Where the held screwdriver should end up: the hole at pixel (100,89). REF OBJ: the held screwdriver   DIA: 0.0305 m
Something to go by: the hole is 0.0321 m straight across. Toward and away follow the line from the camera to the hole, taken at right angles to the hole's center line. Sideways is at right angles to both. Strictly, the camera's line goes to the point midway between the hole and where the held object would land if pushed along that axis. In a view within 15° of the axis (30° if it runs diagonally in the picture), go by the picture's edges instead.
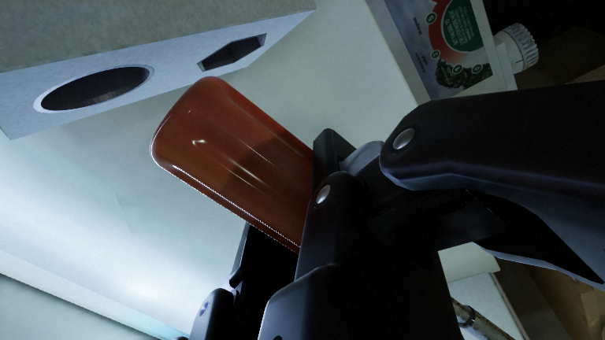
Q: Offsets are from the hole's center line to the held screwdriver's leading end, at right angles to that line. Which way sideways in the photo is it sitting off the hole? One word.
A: right

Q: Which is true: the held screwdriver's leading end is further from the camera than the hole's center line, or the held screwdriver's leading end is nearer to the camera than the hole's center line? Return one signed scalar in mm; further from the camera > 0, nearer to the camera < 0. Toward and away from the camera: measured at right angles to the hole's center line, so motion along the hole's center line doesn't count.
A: -22.5

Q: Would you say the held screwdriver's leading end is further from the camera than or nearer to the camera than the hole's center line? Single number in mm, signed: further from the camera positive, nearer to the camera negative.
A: -22.5

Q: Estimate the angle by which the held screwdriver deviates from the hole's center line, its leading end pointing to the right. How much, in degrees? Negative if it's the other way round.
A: -27.1

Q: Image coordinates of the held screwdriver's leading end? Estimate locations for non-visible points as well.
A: (177, 111)

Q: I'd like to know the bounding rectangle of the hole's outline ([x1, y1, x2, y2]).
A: [40, 66, 149, 110]

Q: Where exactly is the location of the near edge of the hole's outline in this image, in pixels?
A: (86, 75)

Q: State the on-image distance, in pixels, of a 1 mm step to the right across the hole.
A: 3.5

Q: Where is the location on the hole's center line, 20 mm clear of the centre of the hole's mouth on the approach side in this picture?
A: (133, 145)

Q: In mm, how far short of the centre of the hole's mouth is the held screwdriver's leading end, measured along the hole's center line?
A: 18.6 mm

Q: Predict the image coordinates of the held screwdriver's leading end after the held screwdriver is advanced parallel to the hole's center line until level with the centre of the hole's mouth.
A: (142, 48)

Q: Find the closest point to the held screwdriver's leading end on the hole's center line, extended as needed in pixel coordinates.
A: (131, 141)

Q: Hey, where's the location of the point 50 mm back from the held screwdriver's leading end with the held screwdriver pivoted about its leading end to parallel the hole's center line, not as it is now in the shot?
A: (256, 257)
